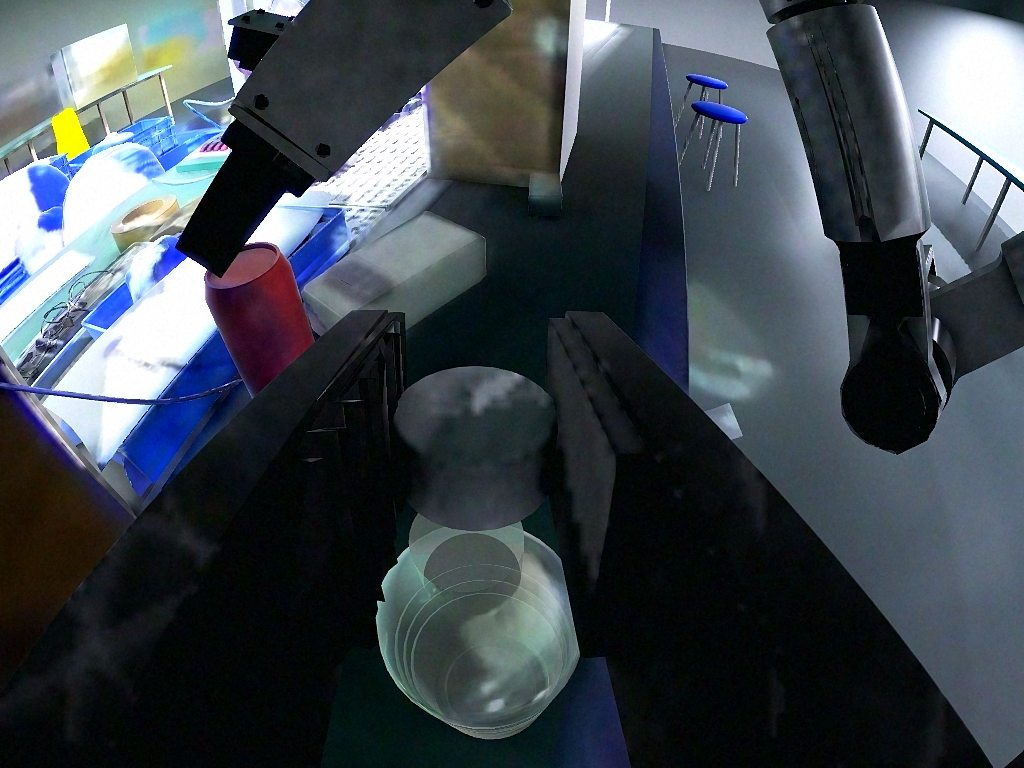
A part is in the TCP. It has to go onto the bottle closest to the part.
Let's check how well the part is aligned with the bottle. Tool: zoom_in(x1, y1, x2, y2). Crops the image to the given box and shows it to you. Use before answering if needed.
zoom_in(330, 370, 600, 640)
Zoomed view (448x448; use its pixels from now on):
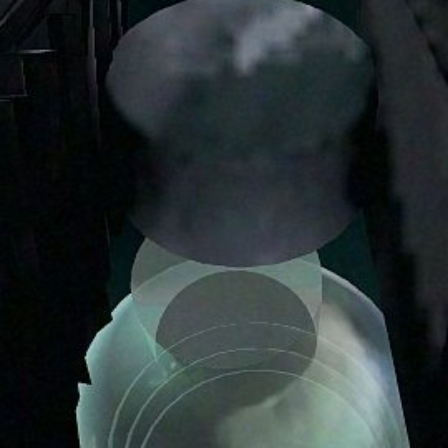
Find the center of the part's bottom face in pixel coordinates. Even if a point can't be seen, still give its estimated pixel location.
[241, 176]
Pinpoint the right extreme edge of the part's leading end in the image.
[365, 166]
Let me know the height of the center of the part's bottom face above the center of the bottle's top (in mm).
16.8 mm
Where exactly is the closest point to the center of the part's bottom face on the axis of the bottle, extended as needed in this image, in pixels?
[215, 205]
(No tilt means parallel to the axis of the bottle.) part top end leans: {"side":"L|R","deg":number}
{"side":"R","deg":3}
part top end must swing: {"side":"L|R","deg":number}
{"side":"L","deg":3}
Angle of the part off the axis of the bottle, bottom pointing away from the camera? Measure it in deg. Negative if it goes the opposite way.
-13
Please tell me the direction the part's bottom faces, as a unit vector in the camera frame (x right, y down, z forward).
[-0.04, 0.83, 0.55]
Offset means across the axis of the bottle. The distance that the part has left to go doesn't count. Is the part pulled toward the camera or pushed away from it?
pushed
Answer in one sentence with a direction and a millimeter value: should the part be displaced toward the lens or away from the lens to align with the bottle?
It should be displaced 3.0 mm toward the lens.
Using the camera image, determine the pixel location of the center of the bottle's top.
[226, 278]
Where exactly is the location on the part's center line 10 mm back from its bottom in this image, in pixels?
[240, 97]
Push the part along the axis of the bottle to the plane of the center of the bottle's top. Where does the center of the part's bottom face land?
[248, 252]
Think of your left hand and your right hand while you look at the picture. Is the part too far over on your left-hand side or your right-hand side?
It's too far over on the right-hand side.
